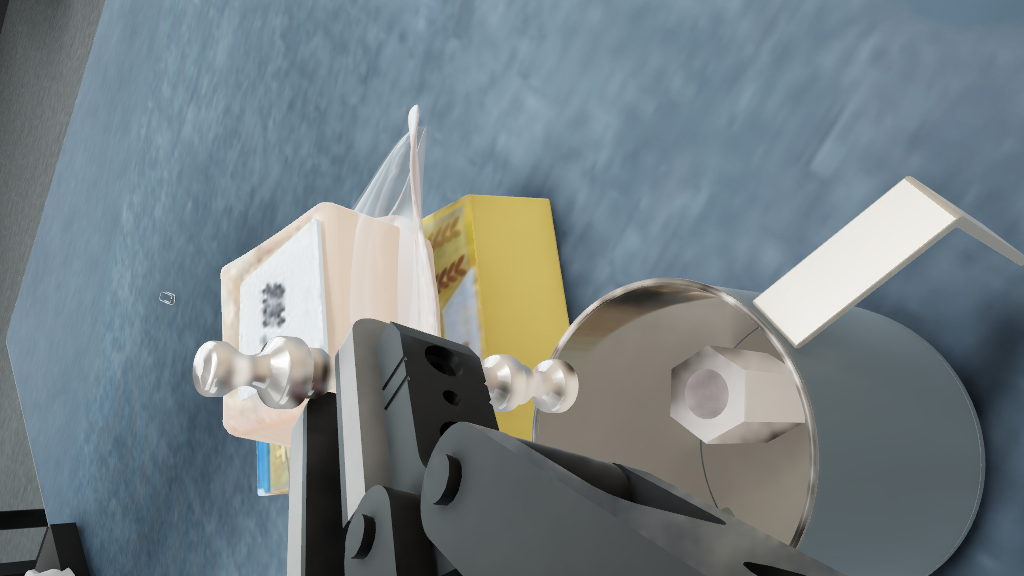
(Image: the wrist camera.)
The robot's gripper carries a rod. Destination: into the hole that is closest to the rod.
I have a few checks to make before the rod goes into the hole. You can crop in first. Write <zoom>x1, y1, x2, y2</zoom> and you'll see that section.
<zoom>490, 210, 820, 540</zoom>
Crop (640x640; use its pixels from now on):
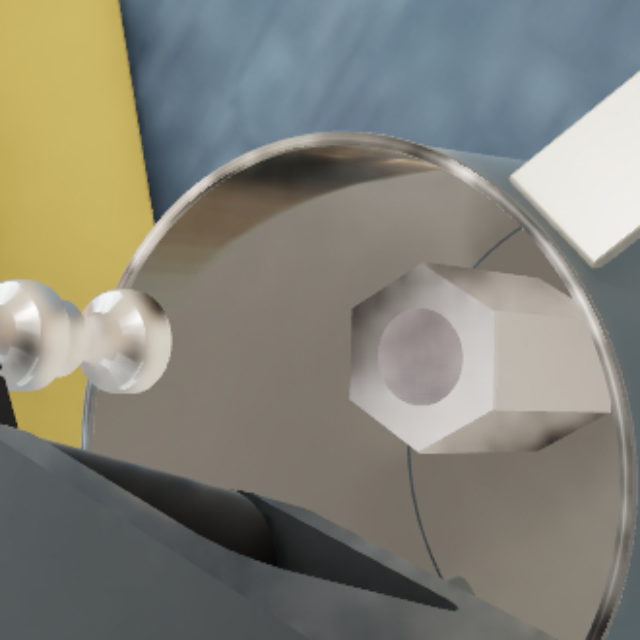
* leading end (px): (136, 341)
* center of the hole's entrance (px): (419, 356)
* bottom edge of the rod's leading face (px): (133, 393)
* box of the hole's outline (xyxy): [378, 308, 462, 405]
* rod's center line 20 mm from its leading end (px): (8, 335)
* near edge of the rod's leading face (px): (175, 344)
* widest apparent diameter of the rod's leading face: 103 px
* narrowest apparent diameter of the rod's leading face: 77 px
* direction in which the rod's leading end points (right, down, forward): [0.71, 0.12, 0.70]
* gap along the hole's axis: 44 mm
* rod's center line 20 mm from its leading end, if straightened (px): (7, 334)
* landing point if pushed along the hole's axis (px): (358, 355)
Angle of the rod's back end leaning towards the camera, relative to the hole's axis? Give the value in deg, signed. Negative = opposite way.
0.2
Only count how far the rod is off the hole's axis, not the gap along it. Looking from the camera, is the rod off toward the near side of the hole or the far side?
Far side
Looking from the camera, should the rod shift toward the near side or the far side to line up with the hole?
Near side
